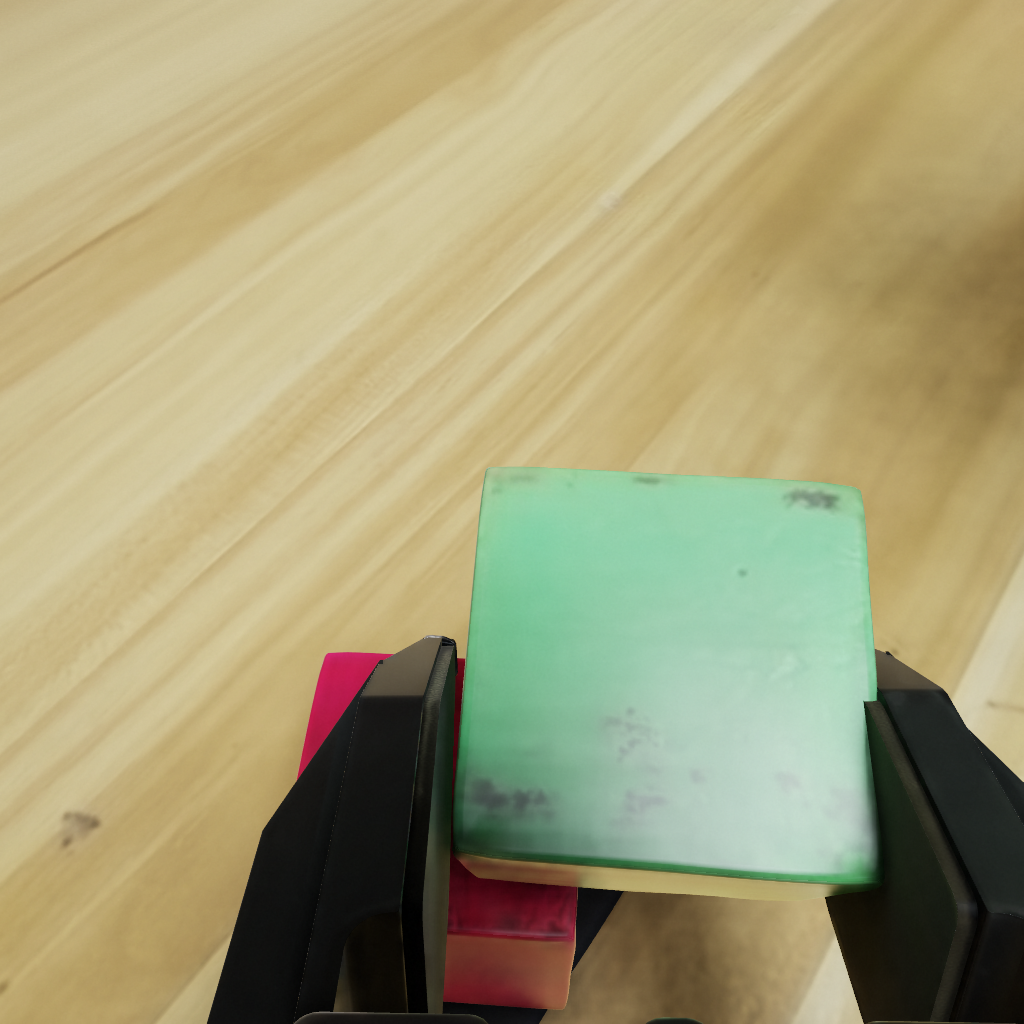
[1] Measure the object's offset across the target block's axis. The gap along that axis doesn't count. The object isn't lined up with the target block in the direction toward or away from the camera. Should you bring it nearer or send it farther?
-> Nearer

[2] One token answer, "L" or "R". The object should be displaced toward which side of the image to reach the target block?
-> L

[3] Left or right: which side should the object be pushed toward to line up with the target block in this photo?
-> left

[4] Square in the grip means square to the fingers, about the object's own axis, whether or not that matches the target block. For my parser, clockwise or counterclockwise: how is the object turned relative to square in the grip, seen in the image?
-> clockwise

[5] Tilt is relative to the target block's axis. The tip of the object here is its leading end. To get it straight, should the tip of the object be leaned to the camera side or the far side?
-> Lean it 15° to the camera side.

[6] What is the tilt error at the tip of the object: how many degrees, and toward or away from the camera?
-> 15° away from the camera

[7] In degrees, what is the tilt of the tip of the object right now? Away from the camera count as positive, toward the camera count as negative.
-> +15°
